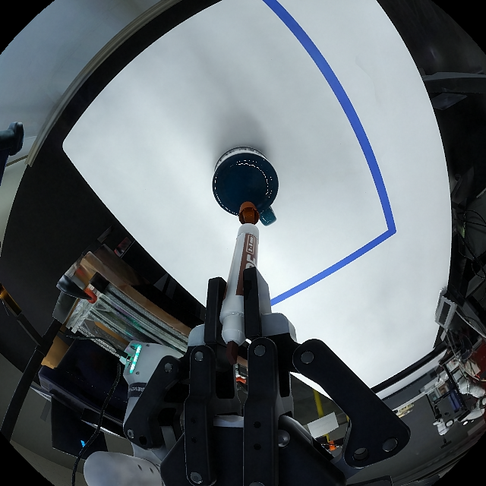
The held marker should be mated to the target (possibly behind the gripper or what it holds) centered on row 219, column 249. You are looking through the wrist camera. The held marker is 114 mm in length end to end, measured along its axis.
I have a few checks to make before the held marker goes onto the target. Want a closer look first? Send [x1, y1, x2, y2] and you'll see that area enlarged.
[210, 170, 310, 270]
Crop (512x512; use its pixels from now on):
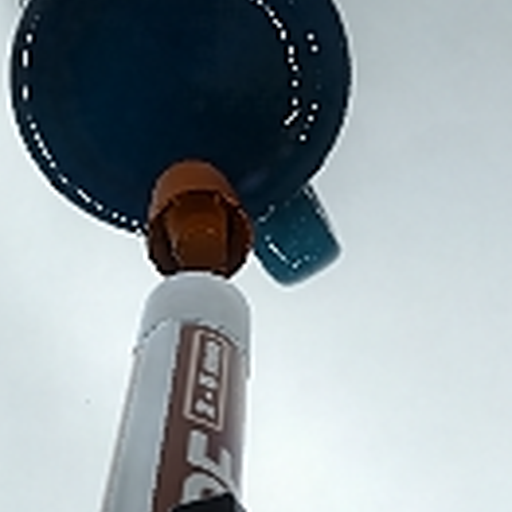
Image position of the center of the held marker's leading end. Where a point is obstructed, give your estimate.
(197, 319)
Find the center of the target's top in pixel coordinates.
(201, 252)
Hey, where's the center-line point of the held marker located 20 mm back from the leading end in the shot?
(188, 383)
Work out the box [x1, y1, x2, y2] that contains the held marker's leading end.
[142, 270, 252, 366]
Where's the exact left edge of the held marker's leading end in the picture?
(143, 324)
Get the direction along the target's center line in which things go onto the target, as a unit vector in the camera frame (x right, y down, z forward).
[-0.04, -0.48, 0.88]
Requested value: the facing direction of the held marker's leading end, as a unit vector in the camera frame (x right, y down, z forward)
[0.09, -0.52, 0.85]
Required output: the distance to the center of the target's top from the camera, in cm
18.4 cm
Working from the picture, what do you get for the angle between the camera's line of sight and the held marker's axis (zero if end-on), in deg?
29°
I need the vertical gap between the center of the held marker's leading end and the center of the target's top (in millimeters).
10.7 mm
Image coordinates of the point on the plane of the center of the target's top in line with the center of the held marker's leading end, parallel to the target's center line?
(193, 292)
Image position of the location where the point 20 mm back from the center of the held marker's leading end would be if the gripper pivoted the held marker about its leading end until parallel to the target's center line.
(205, 378)
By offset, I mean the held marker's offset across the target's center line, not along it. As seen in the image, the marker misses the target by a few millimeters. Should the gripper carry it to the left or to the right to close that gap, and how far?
To the right, 2.4 mm
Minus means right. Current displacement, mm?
2.4 mm
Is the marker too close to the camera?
No.
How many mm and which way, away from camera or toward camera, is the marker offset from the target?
7.2 mm away from the camera.
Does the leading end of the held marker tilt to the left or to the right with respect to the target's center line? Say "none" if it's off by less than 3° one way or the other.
Right
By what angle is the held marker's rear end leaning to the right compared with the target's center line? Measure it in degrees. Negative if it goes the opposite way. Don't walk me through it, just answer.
-8
